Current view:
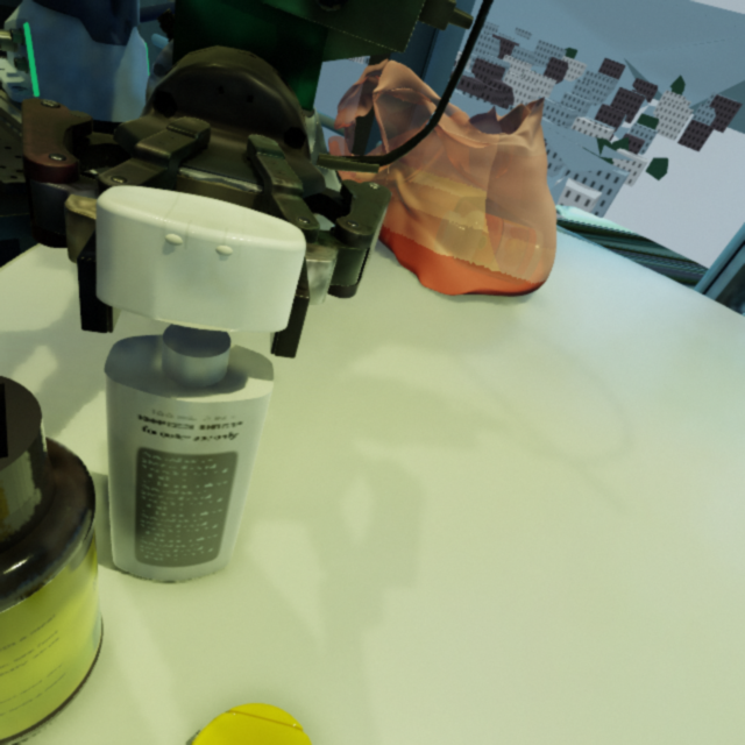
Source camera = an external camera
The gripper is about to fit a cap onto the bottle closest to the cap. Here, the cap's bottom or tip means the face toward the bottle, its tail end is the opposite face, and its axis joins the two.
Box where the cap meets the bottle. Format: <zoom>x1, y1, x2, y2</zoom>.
<zoom>80, 150, 390, 460</zoom>
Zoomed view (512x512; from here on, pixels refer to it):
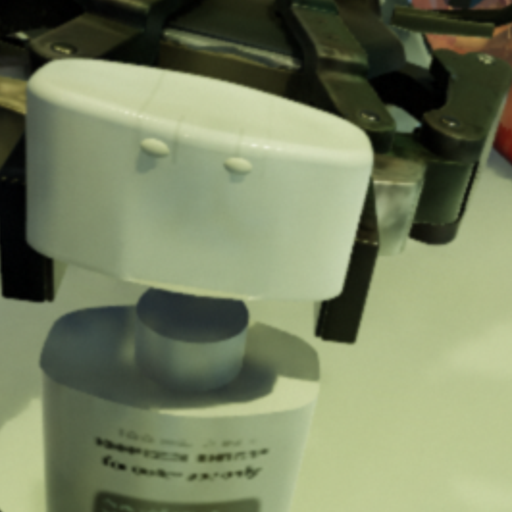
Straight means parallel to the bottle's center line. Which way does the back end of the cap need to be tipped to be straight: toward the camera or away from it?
The back end needs to be tipped toward the camera.
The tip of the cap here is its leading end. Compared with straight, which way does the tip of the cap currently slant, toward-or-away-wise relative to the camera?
Toward the camera
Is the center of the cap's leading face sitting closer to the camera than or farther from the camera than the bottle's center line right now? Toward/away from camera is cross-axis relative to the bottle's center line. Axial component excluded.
closer
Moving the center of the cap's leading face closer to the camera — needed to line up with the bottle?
no
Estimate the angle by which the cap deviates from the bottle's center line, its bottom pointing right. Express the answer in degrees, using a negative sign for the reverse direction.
-1.0
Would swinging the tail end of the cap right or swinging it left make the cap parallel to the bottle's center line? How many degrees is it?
1.0 degrees left
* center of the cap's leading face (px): (196,251)
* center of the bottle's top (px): (194,309)
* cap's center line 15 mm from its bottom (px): (207,159)
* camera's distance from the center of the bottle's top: 14.7 cm
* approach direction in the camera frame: [-0.29, 0.76, 0.59]
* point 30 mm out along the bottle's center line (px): (211,147)
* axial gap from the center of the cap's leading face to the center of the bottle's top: 13.3 mm
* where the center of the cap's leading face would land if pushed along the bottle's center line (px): (189,318)
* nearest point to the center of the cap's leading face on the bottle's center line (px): (201,243)
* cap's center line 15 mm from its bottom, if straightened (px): (205,165)
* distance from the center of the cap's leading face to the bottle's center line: 2.7 mm
